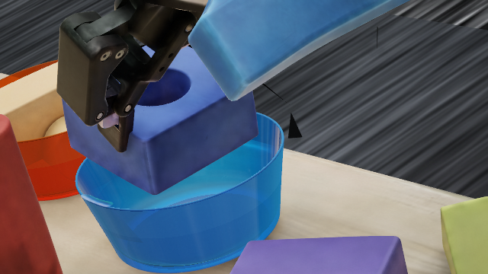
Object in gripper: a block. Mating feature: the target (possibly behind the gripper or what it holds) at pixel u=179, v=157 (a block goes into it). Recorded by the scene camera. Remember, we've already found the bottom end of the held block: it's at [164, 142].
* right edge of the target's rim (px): [280, 130]
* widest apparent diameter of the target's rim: 208 px
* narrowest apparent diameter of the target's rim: 89 px
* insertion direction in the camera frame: [0.21, 0.88, 0.43]
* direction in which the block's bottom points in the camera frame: [0.12, 0.82, 0.55]
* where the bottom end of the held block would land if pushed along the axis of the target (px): [169, 160]
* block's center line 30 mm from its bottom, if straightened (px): [151, 94]

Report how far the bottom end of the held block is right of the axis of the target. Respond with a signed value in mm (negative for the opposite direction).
-6

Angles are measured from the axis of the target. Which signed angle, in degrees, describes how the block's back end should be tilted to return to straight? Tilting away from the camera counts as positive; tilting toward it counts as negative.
+9°

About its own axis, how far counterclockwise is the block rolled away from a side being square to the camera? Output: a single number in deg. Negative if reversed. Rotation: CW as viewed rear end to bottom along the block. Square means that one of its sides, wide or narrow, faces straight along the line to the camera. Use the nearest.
+33
